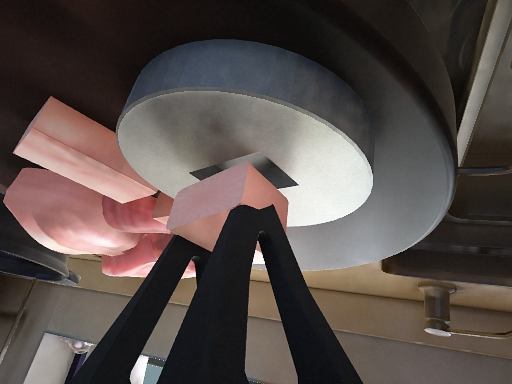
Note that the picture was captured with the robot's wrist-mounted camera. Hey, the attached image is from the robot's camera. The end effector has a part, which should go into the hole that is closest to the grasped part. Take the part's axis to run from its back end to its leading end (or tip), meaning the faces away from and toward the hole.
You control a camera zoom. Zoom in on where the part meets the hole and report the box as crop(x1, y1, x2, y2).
crop(130, 50, 370, 290)
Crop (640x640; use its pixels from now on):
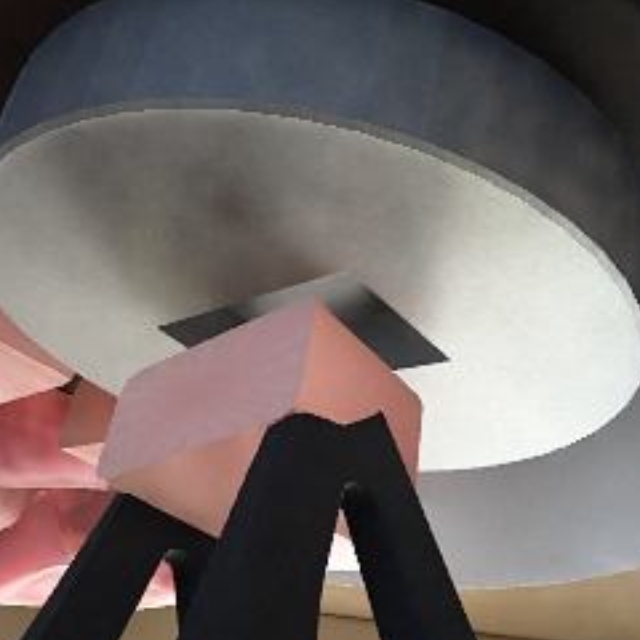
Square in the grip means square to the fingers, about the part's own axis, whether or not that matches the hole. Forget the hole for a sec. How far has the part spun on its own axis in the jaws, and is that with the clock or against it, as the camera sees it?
7 degrees with the clock
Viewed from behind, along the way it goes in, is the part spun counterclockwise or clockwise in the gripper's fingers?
clockwise
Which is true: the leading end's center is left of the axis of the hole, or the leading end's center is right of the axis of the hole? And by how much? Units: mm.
2.7 mm left
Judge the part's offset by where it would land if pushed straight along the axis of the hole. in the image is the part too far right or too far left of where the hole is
too far left
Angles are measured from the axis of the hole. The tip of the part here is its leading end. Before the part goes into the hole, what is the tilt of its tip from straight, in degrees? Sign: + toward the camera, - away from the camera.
-10°
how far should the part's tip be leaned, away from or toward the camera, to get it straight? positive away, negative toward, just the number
-10°
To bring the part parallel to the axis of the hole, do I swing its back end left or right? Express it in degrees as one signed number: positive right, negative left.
-2
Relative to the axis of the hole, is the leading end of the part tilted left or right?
Left
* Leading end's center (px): (269, 381)
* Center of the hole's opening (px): (297, 342)
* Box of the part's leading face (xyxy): [124, 292, 421, 450]
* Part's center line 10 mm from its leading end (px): (257, 437)
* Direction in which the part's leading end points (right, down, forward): [0.13, -0.81, 0.58]
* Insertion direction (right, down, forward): [0.19, -0.88, 0.43]
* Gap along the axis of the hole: 7.5 mm
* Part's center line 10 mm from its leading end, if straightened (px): (254, 442)
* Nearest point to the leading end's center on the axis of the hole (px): (287, 385)
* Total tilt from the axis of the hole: 10°
